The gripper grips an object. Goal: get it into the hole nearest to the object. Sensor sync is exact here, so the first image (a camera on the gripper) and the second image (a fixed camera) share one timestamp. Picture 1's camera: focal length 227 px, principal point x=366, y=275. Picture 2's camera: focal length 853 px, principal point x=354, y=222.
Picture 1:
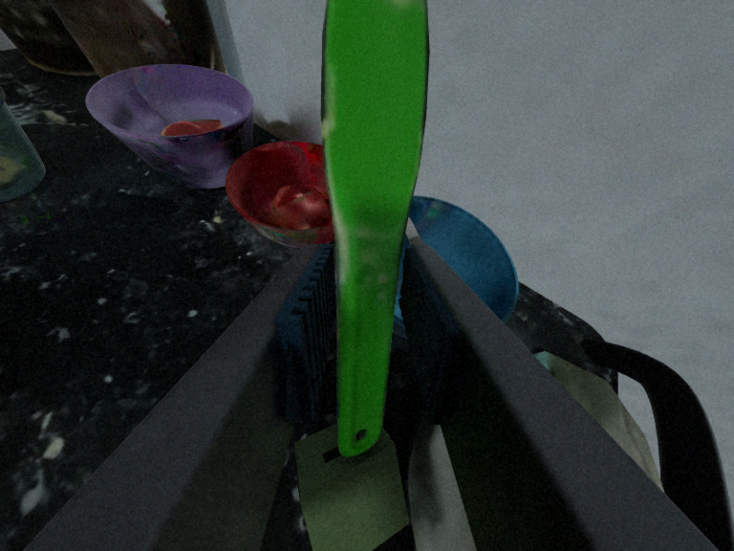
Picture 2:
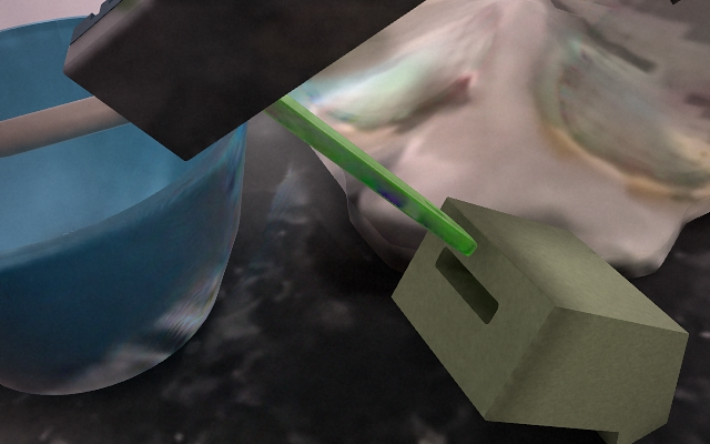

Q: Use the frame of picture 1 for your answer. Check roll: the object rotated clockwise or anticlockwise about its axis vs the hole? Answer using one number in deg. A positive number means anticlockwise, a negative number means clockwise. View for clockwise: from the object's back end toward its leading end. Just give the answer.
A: 3
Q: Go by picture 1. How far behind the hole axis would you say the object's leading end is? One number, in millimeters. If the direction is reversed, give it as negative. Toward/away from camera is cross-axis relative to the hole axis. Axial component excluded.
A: -7.2
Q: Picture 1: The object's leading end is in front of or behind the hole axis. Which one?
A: in front
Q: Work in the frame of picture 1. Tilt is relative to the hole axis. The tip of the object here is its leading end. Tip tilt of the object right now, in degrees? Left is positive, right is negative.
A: +10°
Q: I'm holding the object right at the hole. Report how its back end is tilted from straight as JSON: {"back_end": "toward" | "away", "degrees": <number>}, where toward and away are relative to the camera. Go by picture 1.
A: {"back_end": "toward", "degrees": 14}
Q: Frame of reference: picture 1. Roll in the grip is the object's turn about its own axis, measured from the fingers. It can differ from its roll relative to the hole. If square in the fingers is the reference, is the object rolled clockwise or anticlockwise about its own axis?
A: anticlockwise
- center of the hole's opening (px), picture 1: x=347, y=446
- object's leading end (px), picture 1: x=360, y=450
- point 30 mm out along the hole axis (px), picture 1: x=334, y=386
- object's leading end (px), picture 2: x=464, y=240
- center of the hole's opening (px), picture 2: x=465, y=283
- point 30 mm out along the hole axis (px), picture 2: x=350, y=259
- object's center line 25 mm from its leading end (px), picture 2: x=382, y=180
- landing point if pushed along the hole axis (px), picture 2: x=474, y=243
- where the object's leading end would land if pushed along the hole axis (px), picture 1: x=361, y=455
